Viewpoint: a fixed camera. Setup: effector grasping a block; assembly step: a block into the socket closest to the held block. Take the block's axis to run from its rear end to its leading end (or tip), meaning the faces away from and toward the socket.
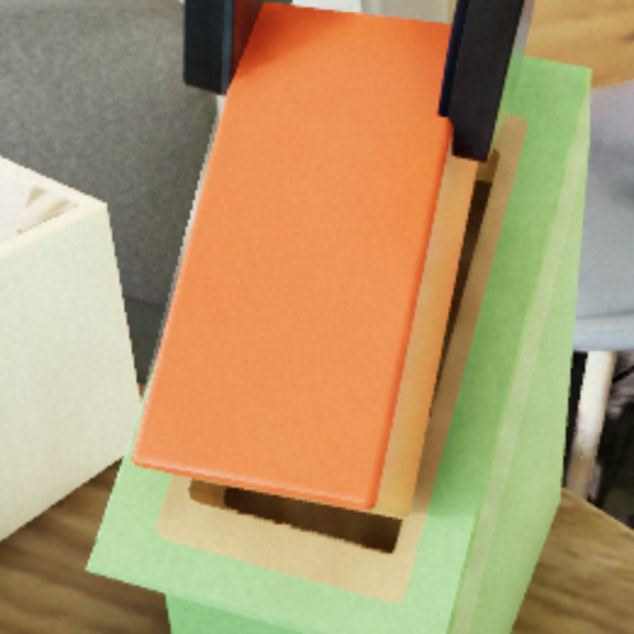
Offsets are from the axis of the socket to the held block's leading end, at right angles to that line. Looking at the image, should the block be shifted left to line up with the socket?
Yes

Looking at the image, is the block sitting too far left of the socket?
No

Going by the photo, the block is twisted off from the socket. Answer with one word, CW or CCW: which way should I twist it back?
CW

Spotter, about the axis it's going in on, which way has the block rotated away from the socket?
Counterclockwise

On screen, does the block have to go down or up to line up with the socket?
Down
